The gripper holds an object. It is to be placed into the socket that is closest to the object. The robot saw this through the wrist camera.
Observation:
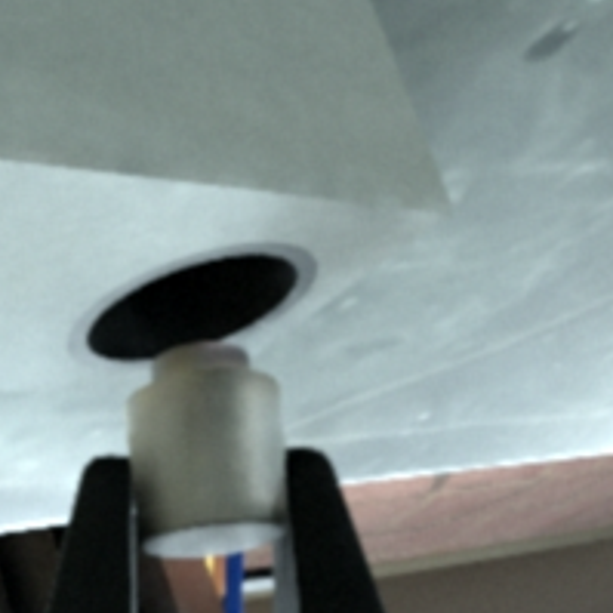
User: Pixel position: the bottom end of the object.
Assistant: (198, 358)
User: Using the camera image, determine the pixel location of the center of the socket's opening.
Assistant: (192, 310)
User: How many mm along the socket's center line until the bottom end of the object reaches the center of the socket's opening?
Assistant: 1.3 mm
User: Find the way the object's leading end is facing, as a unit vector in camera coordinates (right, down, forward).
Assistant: [-0.11, -0.96, 0.26]
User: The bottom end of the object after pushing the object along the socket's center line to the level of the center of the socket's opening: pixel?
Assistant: (193, 342)
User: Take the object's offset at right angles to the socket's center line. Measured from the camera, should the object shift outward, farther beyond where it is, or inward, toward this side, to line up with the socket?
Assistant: Inward
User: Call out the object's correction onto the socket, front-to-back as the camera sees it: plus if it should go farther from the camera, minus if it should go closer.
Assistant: -6.4 mm
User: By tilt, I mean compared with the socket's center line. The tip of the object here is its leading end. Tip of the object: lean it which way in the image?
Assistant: Left
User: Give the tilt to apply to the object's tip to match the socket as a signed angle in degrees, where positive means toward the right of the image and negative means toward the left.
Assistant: -11°
